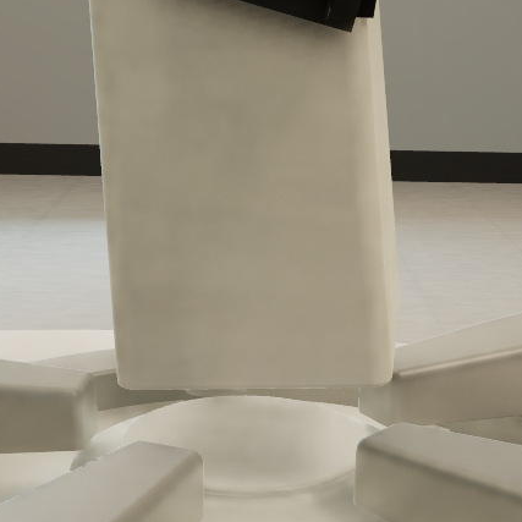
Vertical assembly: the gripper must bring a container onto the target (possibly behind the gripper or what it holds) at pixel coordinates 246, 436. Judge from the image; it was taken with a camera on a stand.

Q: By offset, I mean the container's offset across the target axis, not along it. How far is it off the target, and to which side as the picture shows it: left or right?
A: 3 mm to the right

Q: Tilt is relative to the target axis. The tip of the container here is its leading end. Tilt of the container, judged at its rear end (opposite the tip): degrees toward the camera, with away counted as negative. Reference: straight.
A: 3°

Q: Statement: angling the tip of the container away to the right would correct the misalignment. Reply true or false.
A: false

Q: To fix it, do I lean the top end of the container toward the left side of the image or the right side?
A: Right side

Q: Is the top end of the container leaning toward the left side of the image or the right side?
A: Left side

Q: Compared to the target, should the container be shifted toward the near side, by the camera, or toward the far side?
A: Toward the far side, 1 mm.

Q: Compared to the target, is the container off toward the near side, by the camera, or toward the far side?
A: Toward the near side, 1 mm.

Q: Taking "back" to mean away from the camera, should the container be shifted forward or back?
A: back
